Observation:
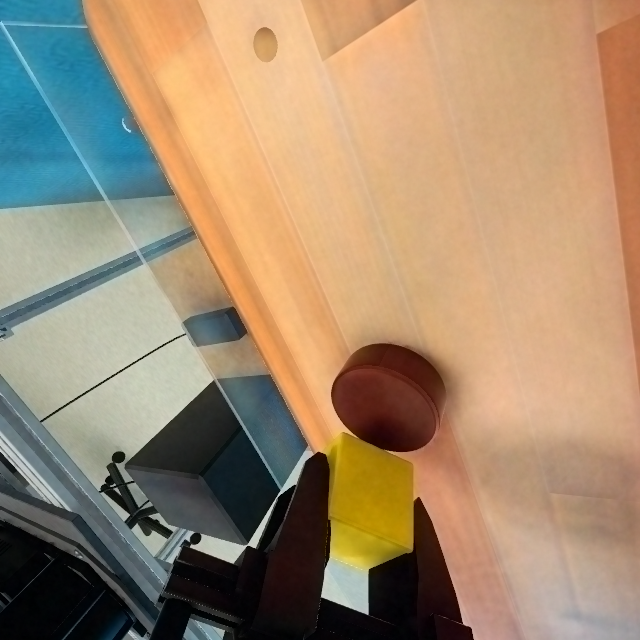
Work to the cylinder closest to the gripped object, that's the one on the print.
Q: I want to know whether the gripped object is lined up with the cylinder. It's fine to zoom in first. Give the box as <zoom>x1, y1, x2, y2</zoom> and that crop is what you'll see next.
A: <zoom>220, 300, 500, 580</zoom>
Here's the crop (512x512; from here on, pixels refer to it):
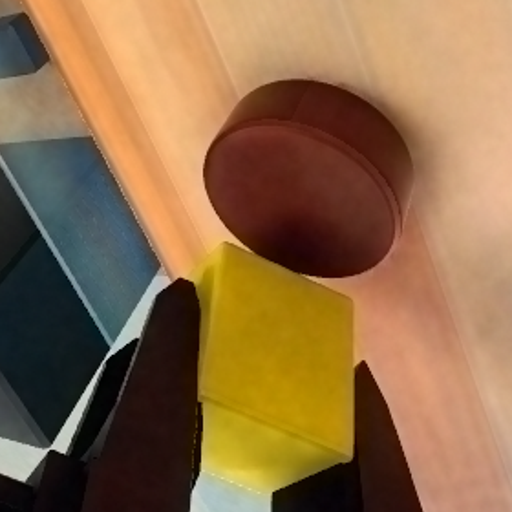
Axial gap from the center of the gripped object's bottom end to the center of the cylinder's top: 11.8 mm
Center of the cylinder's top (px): [294, 206]
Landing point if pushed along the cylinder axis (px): [273, 255]
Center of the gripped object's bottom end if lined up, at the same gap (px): [274, 248]
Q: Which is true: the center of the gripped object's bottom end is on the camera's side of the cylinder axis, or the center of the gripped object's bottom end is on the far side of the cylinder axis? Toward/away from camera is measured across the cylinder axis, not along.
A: Far side
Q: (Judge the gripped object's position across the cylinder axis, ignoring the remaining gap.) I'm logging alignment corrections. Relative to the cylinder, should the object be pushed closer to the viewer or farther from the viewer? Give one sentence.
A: It should be pushed closer to the viewer.
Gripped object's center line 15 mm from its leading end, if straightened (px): [226, 359]
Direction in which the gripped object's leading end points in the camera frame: [0.19, -0.63, 0.76]
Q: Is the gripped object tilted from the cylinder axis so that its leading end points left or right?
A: Left
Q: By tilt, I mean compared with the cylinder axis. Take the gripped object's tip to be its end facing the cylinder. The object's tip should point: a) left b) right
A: b
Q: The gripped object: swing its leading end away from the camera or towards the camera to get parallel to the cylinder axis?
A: Away
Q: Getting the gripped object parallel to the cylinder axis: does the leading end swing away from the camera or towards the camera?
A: Away
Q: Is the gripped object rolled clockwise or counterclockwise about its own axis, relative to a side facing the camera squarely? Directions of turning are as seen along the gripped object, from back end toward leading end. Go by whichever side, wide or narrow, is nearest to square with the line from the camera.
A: Clockwise
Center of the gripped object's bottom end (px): [254, 297]
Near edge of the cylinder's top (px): [325, 136]
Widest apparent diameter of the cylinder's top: 211 px
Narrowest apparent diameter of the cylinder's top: 139 px
